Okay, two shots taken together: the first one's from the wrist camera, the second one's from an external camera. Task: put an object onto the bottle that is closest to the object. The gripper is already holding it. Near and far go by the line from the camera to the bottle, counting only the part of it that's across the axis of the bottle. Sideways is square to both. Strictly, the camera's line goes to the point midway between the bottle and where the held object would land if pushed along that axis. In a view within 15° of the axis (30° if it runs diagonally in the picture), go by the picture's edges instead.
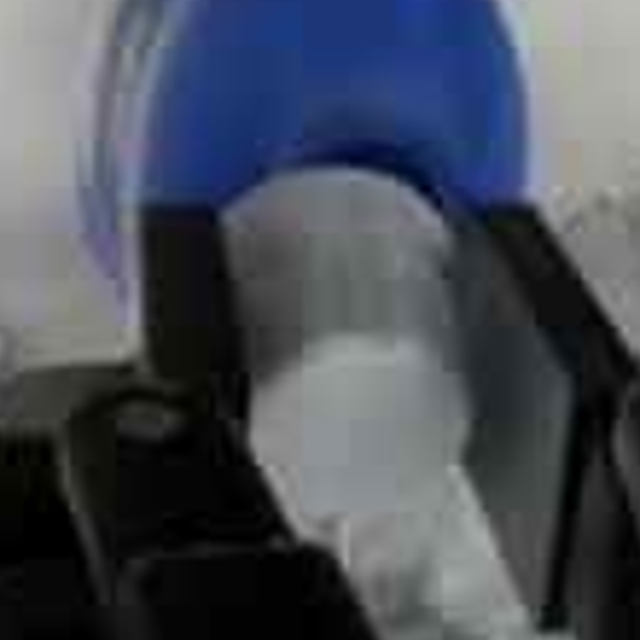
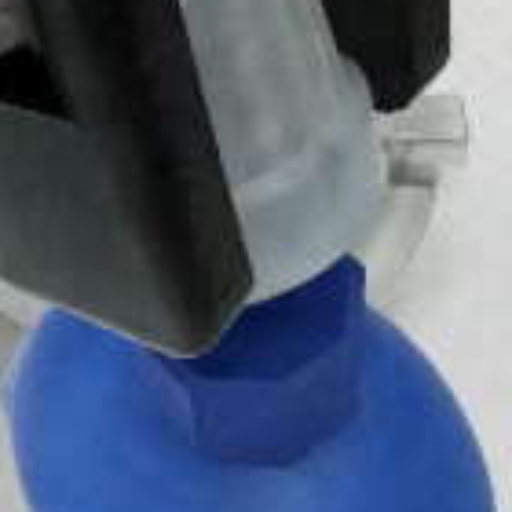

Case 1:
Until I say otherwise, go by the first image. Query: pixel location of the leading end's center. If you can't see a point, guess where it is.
(323, 283)

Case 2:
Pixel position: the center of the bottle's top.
(372, 227)

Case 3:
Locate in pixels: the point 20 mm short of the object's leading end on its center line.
(353, 408)

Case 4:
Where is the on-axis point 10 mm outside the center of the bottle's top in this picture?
(388, 252)

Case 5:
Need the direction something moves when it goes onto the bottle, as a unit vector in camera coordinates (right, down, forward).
[0.03, -0.13, 0.99]

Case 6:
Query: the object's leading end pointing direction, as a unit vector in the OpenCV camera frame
[0.01, -0.41, 0.91]

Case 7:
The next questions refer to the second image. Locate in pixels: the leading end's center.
(238, 207)

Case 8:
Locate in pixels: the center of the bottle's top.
(251, 297)

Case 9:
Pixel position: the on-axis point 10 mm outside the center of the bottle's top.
(249, 211)

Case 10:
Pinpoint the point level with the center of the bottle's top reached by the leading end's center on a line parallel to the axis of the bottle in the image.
(239, 236)

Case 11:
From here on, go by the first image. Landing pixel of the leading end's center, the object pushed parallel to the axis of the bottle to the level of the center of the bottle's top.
(318, 274)

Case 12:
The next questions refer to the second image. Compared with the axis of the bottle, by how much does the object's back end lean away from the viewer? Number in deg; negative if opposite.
9

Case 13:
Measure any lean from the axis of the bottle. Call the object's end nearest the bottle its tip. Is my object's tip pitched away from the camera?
No.

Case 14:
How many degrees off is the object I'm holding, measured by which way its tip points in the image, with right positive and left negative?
14°

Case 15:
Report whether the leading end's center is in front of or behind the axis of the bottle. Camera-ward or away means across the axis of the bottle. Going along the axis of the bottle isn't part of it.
behind
